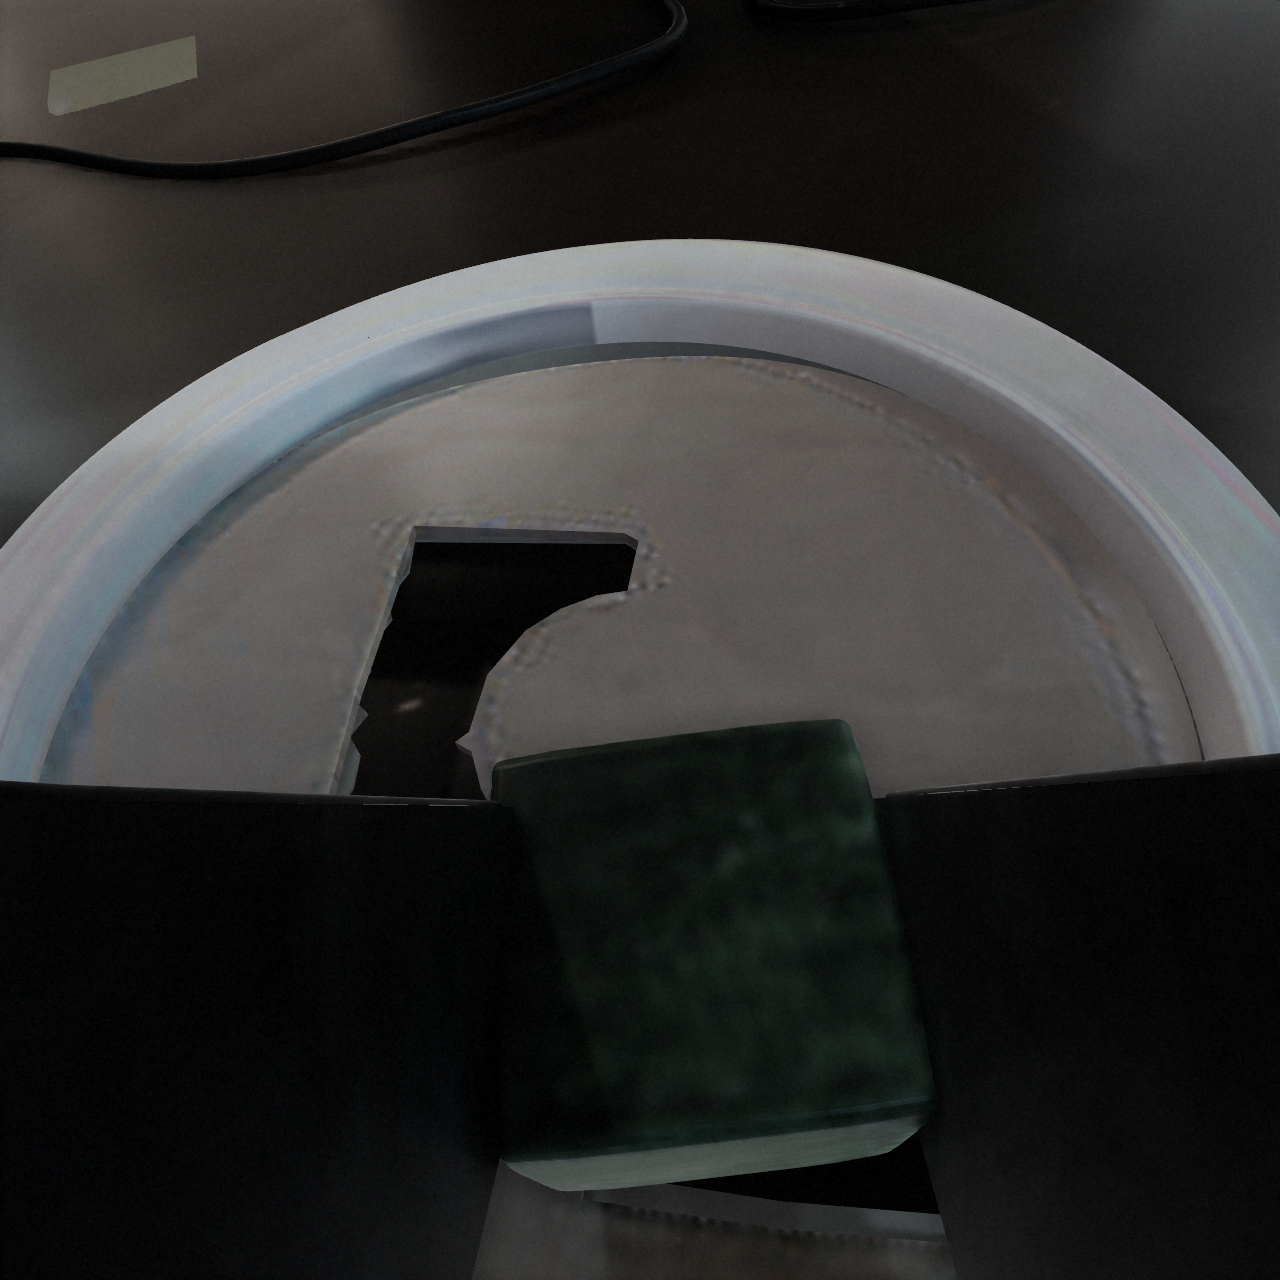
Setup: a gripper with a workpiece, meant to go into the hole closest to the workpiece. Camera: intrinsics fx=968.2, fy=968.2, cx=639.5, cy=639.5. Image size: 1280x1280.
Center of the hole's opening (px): x=779, y=1032
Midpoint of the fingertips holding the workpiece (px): x=690, y=845
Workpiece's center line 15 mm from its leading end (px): x=697, y=964
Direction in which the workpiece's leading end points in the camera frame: [0.08, 0.54, 0.83]
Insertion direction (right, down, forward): [0.08, 0.57, 0.82]
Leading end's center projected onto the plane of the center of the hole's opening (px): x=704, y=1023

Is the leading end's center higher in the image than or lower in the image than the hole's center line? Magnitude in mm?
Higher, 1 mm

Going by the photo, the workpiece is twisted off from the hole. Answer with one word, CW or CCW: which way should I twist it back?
CW

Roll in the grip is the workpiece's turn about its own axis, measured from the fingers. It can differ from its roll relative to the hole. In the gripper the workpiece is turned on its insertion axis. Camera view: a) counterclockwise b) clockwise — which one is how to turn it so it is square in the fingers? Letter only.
b

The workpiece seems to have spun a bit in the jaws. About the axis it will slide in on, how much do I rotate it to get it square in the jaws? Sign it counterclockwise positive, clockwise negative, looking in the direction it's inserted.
-6°

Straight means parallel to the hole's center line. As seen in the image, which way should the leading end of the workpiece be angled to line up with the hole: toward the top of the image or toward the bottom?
bottom

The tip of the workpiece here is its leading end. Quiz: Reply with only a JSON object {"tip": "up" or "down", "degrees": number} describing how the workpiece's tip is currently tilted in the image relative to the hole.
{"tip": "up", "degrees": 2}
